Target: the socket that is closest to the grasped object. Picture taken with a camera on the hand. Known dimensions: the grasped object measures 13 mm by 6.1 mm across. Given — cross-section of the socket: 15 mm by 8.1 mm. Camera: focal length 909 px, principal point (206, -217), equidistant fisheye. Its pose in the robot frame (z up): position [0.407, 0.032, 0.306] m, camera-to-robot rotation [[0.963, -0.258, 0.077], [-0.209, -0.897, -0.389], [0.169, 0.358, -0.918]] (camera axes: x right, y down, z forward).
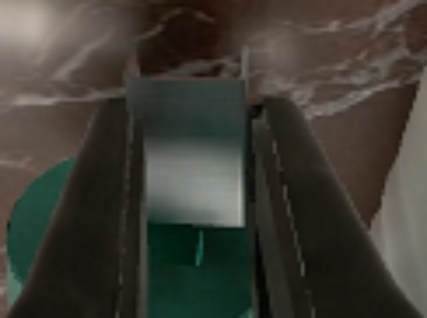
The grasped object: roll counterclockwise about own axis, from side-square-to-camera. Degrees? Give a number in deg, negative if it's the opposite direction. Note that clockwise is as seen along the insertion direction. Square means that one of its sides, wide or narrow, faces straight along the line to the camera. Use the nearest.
-8
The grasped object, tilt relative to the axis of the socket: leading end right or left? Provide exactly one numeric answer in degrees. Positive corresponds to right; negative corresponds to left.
9
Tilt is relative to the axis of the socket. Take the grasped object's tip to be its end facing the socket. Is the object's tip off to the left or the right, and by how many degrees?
The right, 9°
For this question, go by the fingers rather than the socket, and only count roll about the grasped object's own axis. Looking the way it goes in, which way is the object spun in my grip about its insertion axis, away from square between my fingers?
Clockwise
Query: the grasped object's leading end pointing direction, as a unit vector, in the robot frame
[-0.18, -0.98, 0.02]
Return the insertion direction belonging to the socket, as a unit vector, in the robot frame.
[-0.32, -0.95, 0.00]
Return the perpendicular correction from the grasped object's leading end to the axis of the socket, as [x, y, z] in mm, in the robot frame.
[-5.7, 1.9, -0.6]
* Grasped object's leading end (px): (195, 206)
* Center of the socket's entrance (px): (142, 236)
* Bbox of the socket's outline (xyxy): [79, 206, 203, 267]
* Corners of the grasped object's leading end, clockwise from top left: (146, 186), (250, 190), (247, 226), (139, 221)
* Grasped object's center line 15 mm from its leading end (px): (190, 117)
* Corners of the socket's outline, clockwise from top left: (88, 206), (203, 220), (200, 267), (79, 251)
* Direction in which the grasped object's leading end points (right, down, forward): [0.04, 0.94, 0.35]
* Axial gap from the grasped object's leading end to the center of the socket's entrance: 6.2 mm
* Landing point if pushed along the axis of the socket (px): (190, 238)
